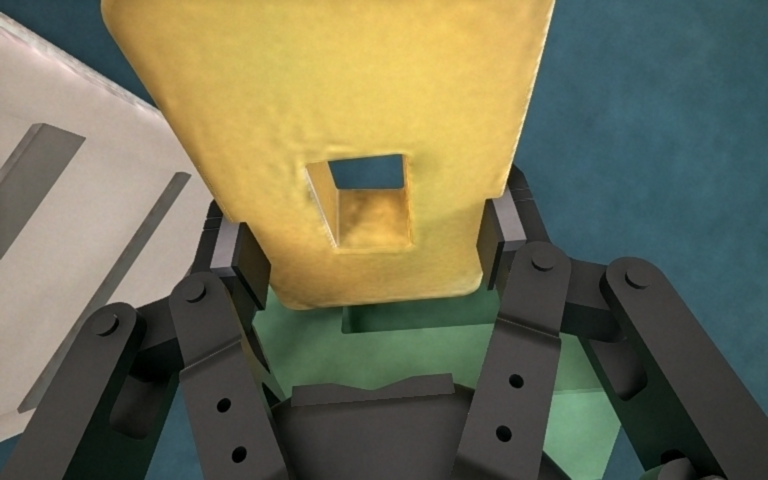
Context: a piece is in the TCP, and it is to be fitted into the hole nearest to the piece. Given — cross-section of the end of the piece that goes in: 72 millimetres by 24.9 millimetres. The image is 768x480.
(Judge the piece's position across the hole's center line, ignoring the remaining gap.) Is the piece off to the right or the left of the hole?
It's off to the left.

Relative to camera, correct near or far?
Far

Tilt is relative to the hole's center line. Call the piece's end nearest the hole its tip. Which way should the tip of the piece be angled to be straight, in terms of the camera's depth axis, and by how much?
Toward the camera, 26°

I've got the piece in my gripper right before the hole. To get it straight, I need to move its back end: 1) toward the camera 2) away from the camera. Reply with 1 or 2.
2
